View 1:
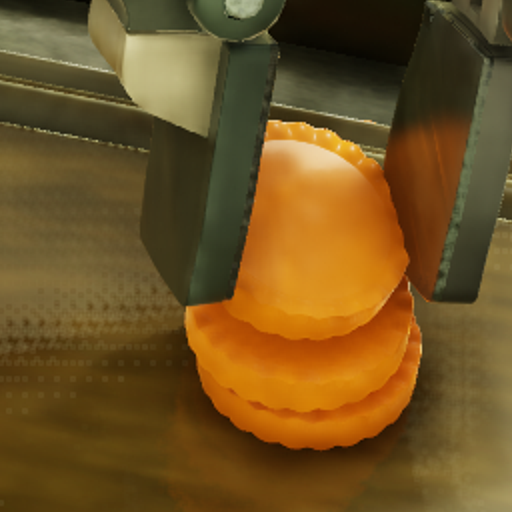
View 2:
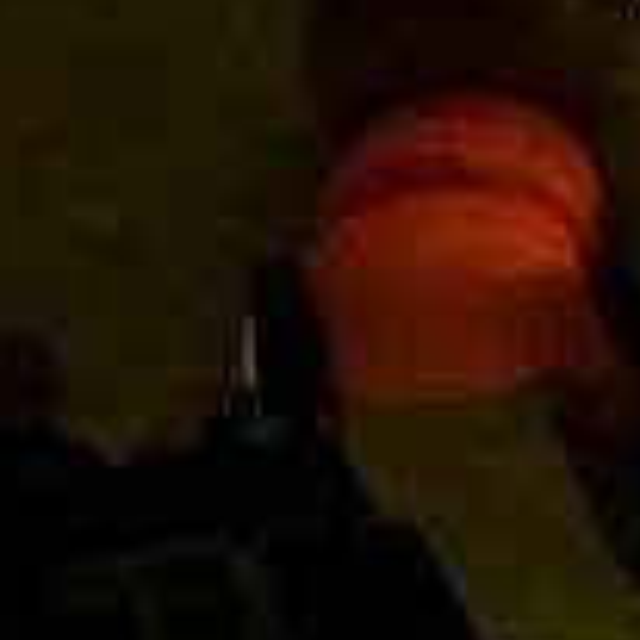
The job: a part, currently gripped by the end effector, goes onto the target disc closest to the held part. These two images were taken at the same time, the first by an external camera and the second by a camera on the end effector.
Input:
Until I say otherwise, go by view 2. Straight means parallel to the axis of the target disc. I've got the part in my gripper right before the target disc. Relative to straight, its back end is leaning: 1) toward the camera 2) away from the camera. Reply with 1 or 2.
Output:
2
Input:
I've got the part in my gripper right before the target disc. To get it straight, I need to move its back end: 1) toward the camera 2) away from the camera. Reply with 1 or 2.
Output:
1
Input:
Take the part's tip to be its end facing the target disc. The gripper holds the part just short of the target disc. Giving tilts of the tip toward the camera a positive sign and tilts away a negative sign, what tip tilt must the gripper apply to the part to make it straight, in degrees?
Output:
-14°
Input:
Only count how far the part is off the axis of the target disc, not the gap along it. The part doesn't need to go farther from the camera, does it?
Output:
Yes, it does.
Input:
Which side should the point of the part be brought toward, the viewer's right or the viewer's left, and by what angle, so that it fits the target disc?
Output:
The viewer's right, 9°
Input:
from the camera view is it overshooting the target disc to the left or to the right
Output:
to the left
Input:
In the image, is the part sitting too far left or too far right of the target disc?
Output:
Left
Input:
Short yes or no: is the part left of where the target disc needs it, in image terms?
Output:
Yes
